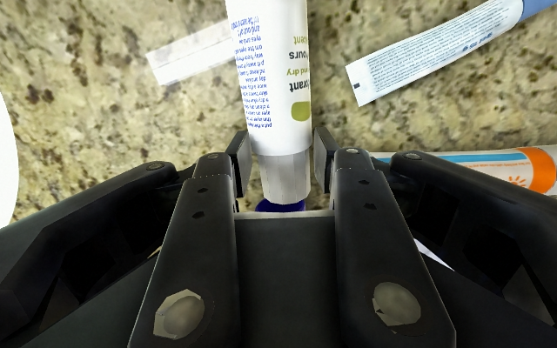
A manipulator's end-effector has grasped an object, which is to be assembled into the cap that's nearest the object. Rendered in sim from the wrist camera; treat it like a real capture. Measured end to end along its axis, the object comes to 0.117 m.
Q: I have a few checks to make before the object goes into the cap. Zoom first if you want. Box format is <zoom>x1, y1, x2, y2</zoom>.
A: <zoom>110, 0, 450, 340</zoom>
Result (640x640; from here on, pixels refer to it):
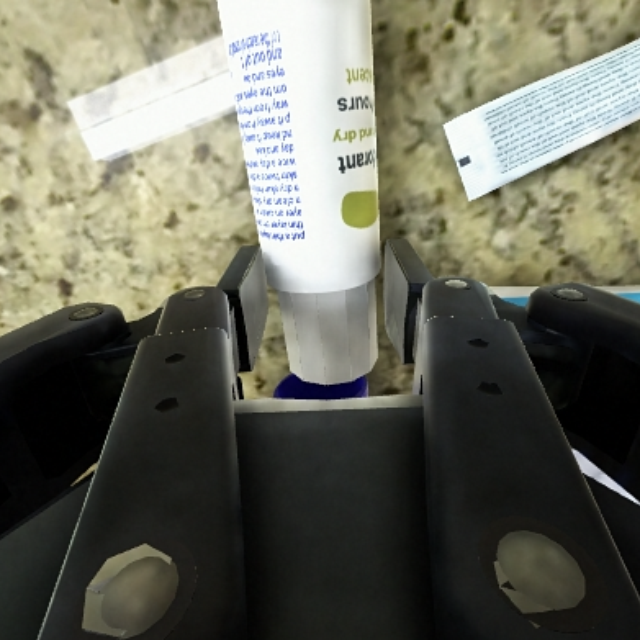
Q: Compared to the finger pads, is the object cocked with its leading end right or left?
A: right
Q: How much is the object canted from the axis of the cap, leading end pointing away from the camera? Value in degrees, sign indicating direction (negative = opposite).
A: 9
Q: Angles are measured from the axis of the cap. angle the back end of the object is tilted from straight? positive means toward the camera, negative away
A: +9°
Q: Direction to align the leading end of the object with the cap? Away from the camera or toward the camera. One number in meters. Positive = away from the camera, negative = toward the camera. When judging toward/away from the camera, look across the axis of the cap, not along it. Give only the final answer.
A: 0.0067
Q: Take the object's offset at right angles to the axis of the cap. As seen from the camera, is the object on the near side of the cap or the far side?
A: near
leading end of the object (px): [332, 358]
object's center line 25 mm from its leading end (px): [326, 295]
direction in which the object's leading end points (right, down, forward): [0.11, 0.88, 0.47]
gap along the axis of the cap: 0.0141 m
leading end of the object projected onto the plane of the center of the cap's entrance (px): [336, 392]
